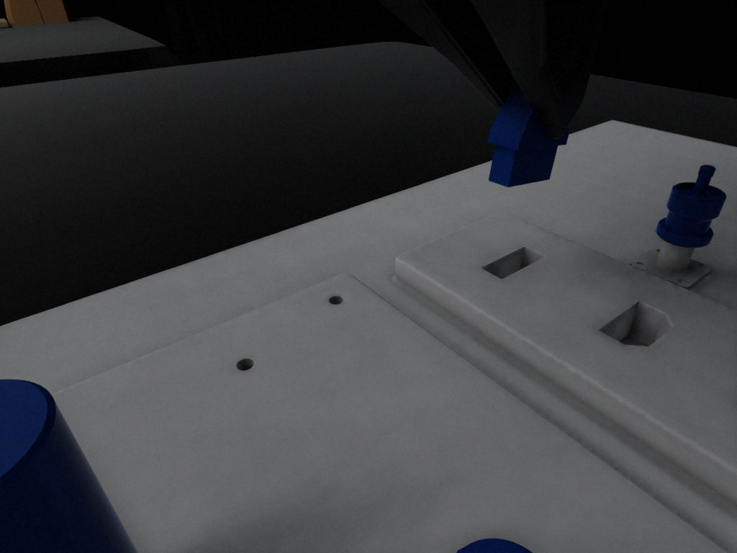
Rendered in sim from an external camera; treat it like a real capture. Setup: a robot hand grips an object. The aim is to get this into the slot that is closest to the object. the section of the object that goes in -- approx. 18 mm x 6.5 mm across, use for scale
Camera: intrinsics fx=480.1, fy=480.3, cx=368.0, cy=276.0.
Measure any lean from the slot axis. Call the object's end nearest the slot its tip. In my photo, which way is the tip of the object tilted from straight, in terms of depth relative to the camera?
Toward the camera
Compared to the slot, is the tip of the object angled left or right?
Left.
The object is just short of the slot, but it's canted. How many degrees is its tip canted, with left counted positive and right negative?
+3°
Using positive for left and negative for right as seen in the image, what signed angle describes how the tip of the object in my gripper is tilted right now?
3°
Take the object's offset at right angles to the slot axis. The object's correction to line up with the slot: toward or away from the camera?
Toward
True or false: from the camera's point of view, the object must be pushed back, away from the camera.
False
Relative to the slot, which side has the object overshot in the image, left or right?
Left
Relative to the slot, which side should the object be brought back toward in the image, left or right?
Right
